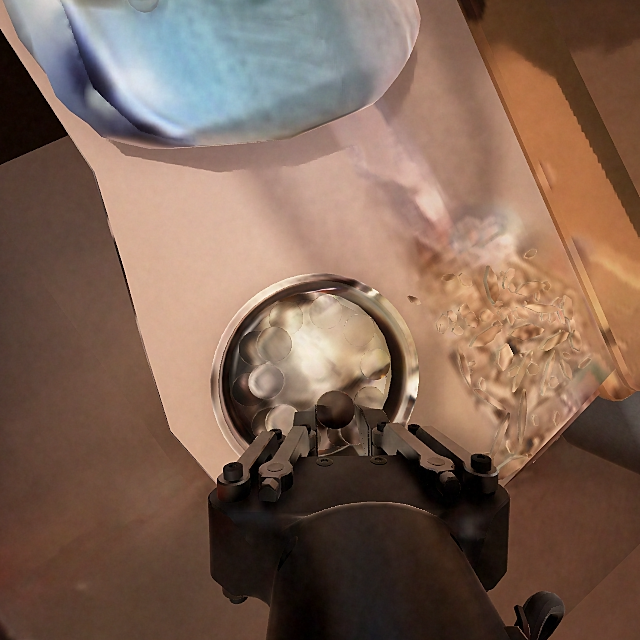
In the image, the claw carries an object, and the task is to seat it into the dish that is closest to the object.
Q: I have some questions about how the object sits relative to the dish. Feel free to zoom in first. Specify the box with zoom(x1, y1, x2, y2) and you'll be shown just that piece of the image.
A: zoom(80, 250, 450, 620)
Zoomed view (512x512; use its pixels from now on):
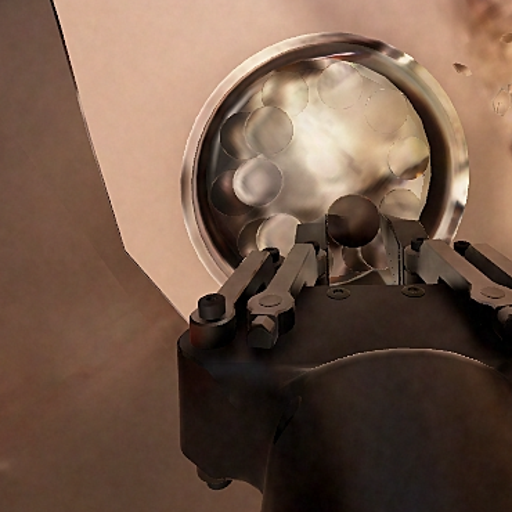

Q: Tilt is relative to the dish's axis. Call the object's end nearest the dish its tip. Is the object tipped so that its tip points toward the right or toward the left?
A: Its tip points toward the right.

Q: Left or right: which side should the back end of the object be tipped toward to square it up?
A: Right

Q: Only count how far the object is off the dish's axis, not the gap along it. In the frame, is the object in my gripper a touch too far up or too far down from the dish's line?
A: down

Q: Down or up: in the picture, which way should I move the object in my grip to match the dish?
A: up
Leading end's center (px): [353, 220]
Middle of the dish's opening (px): [334, 180]
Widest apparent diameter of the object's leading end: 55 px
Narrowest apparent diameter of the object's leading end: 53 px
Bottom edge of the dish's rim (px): [334, 315]
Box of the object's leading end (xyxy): [325, 193, 380, 246]
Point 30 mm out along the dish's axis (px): [350, 195]
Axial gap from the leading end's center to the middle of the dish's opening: 26.3 mm
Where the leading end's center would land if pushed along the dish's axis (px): [338, 205]
